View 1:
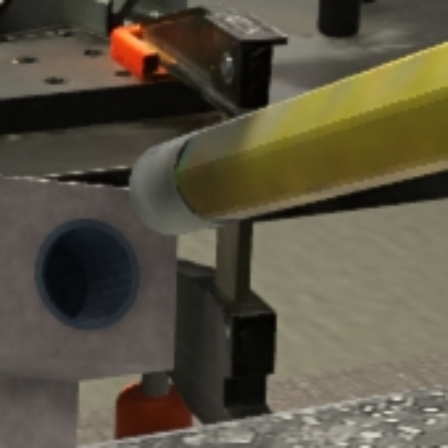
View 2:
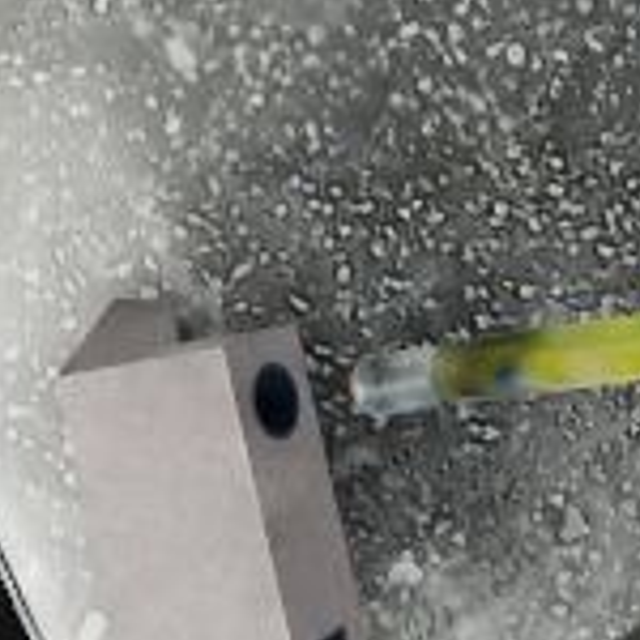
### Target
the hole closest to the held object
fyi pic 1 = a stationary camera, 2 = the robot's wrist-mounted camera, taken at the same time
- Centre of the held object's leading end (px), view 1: [162, 191]
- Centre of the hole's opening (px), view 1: [87, 274]
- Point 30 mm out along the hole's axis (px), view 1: [226, 238]
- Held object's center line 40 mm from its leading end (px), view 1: [384, 124]
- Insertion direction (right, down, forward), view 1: [-0.26, 0.12, 0.96]
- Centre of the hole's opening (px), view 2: [276, 401]
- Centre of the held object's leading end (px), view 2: [362, 389]
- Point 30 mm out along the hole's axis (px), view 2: [485, 366]
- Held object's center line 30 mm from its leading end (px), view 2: [590, 357]
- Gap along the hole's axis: 16.1 mm
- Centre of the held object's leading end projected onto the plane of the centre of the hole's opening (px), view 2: [250, 408]
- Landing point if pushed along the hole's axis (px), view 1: [93, 214]

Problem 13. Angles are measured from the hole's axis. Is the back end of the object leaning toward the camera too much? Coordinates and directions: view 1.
Yes

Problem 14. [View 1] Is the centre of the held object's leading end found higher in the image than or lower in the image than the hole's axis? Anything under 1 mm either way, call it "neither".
Higher

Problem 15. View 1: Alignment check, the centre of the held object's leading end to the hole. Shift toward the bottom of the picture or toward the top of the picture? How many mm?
Down, 5.1 mm

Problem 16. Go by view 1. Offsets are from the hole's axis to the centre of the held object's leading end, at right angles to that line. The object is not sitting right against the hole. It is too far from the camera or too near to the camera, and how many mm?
Too far from the camera, by 2.2 mm.

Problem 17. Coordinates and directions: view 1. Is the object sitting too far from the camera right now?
Yes

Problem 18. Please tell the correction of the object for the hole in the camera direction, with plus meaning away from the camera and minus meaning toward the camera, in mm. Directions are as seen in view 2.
+5.5 mm

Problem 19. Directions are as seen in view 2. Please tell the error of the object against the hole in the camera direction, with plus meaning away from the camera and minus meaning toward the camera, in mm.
-5.5 mm
